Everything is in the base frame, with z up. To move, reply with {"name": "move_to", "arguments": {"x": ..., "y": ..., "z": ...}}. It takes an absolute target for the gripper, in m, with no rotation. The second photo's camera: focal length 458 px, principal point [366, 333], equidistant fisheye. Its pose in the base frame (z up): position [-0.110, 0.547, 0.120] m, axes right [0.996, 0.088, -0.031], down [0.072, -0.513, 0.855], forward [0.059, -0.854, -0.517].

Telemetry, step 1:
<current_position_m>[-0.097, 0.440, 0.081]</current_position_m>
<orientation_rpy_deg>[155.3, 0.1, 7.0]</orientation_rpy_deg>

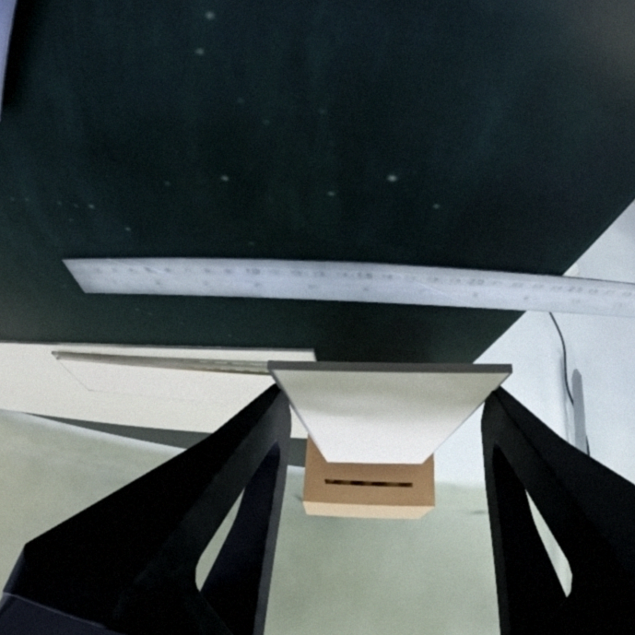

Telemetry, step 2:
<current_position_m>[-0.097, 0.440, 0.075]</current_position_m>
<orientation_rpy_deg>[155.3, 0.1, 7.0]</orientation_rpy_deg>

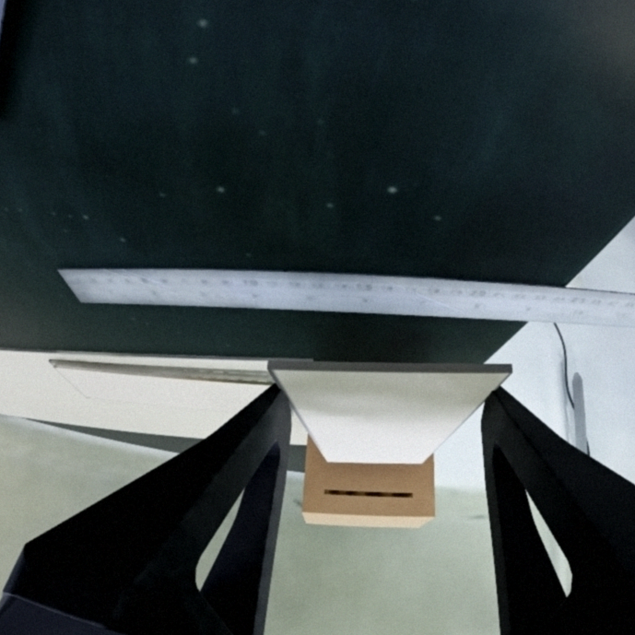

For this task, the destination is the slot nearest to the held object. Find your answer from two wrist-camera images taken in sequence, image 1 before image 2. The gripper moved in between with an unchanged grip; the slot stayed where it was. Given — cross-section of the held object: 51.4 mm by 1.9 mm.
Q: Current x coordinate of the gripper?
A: -0.097

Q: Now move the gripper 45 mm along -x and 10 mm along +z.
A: {"name": "move_to", "arguments": {"x": -0.142, "y": 0.440, "z": 0.085}}
